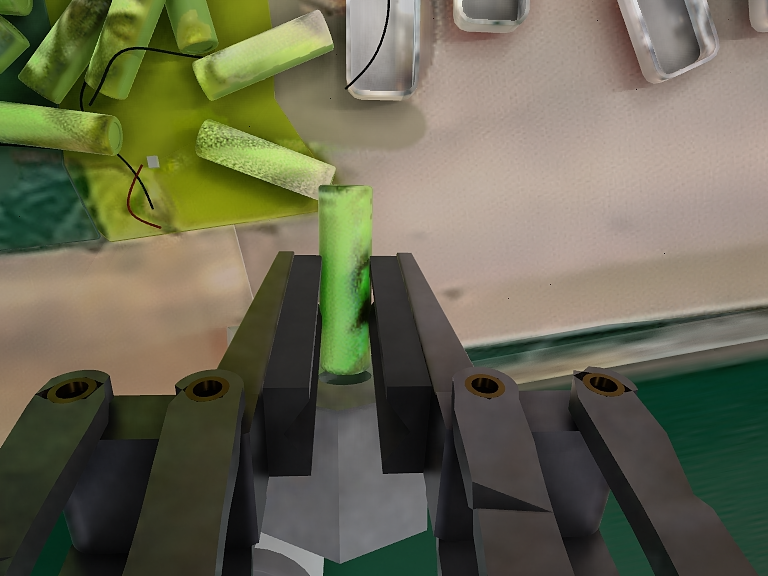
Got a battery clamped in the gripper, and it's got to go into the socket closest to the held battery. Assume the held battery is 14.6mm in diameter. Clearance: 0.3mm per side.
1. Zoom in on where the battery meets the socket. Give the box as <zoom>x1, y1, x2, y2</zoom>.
<zoom>210, 190, 480, 460</zoom>
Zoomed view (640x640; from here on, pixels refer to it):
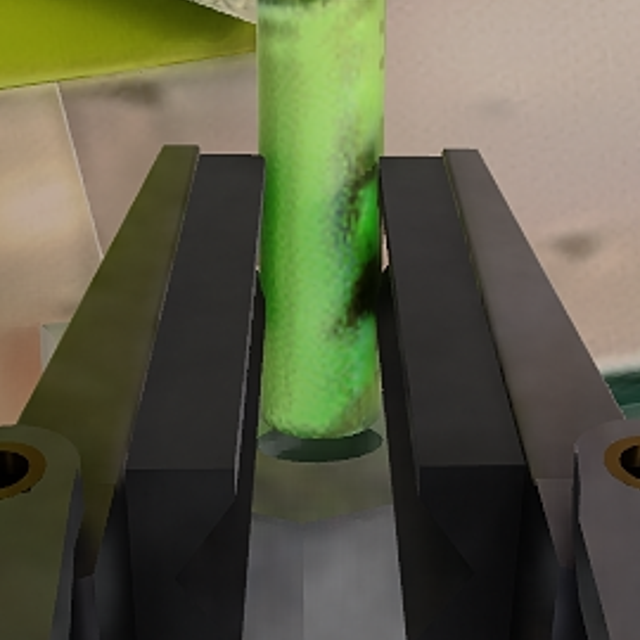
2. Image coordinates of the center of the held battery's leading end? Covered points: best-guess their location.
(320, 418)
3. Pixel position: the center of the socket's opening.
(319, 441)
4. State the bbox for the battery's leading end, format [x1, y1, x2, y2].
[260, 396, 380, 441]
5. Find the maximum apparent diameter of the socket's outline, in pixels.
127
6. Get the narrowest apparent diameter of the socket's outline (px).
40
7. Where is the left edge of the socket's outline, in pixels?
(254, 442)
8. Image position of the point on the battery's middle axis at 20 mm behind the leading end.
(321, 260)
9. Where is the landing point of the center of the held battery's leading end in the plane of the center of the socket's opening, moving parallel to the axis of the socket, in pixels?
(320, 430)
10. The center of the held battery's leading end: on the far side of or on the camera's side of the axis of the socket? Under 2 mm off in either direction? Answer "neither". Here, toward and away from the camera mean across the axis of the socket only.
far side
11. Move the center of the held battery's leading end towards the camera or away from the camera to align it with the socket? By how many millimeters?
4.1 mm towards
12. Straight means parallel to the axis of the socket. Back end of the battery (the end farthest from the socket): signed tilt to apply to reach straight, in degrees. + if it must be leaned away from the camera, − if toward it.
4°
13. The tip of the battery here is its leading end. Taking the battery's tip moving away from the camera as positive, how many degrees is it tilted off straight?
4°
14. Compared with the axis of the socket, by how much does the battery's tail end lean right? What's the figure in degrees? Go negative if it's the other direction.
1
